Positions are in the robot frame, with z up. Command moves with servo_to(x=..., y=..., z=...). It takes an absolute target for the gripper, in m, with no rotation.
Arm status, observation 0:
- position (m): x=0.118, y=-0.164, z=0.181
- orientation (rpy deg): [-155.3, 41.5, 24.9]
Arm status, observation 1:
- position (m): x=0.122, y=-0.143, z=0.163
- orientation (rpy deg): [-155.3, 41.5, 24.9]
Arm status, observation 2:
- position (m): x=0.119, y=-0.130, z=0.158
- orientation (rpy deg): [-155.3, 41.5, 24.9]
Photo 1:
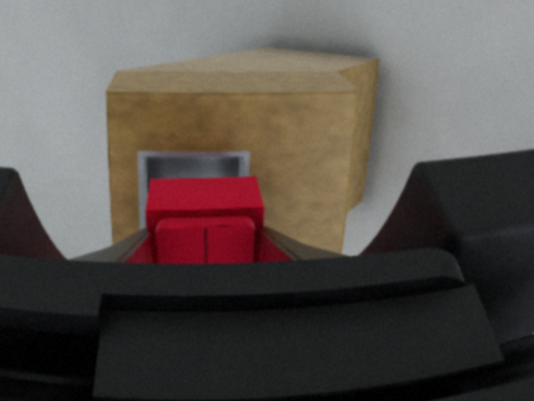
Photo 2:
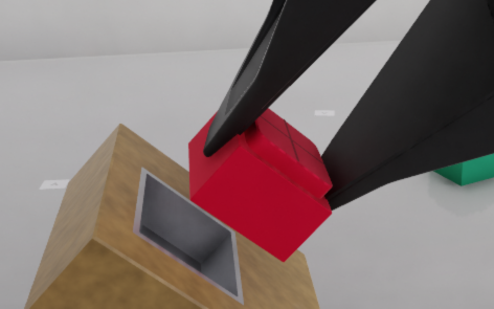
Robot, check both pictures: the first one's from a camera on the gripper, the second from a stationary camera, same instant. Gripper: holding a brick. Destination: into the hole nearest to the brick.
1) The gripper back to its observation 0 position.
servo_to(x=0.118, y=-0.164, z=0.181)

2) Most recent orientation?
[-155.3, 41.5, 24.9]
